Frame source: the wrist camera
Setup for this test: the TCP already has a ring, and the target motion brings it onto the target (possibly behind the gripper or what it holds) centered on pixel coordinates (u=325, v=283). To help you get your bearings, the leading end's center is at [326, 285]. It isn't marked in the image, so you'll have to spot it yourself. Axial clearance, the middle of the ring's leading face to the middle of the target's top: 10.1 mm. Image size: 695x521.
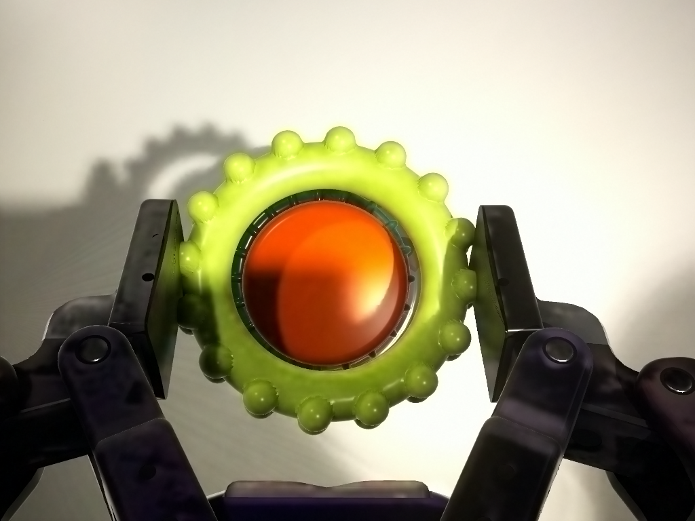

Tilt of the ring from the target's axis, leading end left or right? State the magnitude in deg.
left, 1°
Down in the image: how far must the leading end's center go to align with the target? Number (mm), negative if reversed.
-0.1
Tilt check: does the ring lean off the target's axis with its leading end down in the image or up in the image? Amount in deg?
down, 15°
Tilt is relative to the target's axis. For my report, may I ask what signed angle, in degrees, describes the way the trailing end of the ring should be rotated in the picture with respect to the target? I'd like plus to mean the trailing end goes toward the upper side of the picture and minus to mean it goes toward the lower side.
-15°
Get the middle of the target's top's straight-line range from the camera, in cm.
20.1 cm
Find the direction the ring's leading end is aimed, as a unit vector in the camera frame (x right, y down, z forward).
[-0.05, 0.26, 0.97]
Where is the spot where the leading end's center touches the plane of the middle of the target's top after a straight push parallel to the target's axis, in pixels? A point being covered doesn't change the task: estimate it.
[325, 284]
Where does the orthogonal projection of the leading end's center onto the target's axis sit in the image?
[325, 284]
